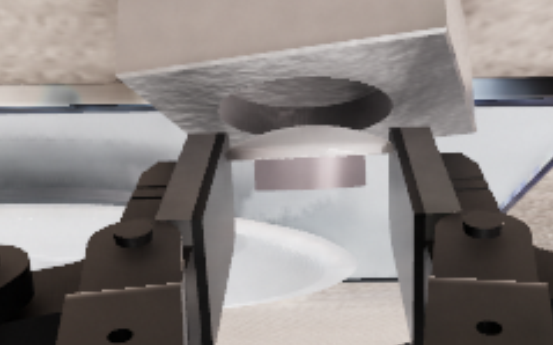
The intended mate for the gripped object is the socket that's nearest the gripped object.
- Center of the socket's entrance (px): [305, 110]
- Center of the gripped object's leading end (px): [307, 125]
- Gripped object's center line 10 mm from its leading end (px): [310, 183]
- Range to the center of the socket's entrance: 15.7 cm
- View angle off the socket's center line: 69°
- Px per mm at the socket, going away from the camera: 2.0
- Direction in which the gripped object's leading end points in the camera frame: [-0.05, -1.00, 0.04]
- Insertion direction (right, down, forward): [-0.03, -0.94, 0.34]
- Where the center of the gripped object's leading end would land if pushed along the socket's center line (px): [307, 109]
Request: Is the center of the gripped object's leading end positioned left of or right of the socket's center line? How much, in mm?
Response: 0 mm
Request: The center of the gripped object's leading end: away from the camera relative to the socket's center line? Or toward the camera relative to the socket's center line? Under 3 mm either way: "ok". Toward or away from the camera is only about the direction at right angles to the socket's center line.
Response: ok
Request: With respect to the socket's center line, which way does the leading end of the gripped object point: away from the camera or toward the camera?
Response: Toward
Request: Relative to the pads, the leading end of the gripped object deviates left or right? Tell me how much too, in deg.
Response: Left, 1°
